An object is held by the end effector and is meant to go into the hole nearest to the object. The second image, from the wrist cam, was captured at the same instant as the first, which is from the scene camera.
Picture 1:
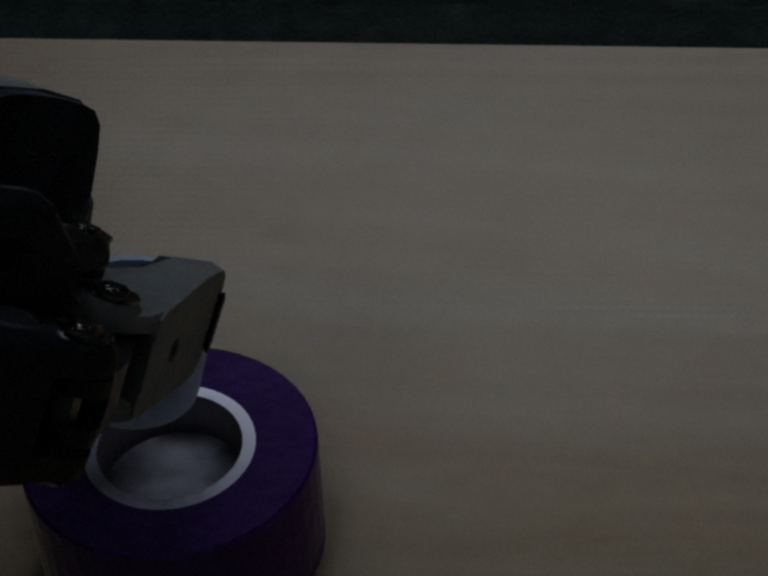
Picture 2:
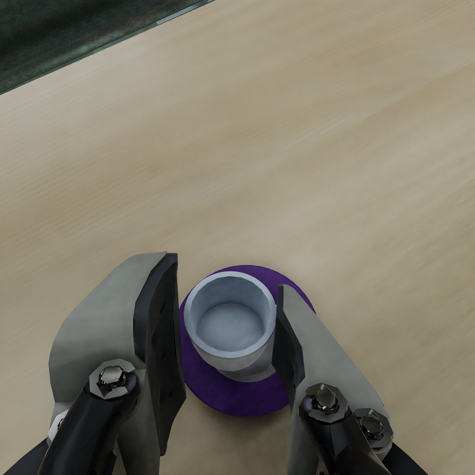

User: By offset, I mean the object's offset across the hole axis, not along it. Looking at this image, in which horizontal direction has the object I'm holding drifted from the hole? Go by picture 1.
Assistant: To the left.

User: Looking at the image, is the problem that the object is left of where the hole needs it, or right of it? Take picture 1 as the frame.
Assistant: It's left of it.

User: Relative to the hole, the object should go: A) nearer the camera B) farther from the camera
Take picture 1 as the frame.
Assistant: A

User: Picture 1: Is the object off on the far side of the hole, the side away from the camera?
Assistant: Yes

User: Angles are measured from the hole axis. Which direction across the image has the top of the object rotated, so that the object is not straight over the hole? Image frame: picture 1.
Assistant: Right

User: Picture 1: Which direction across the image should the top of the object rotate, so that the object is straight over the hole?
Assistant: Left

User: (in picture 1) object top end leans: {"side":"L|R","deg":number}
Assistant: {"side":"R","deg":10}

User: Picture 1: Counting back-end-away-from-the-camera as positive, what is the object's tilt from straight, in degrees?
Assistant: 9 degrees
